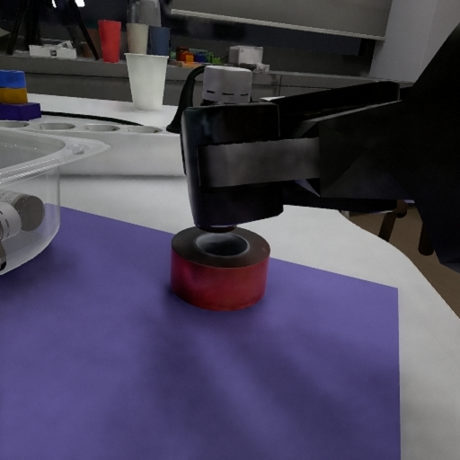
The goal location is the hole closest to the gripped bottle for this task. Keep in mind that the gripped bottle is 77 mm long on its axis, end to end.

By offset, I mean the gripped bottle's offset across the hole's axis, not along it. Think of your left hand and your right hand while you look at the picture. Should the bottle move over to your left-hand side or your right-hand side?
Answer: It should move over to the right-hand side.

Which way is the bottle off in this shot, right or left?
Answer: It's off to the left.

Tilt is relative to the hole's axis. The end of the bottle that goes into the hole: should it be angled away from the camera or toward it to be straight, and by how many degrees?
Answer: Toward the camera, 2.7°

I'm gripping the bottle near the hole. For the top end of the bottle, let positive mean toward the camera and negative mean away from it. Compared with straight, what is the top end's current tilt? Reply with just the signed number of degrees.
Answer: 2.7

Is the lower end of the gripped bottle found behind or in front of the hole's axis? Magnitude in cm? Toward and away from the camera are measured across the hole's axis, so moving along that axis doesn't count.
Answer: behind, 0.56 cm
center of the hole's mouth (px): (222, 243)
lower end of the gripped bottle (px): (215, 224)
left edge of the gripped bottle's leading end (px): (193, 222)
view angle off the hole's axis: 64.5°
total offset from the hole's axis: 0.71 cm
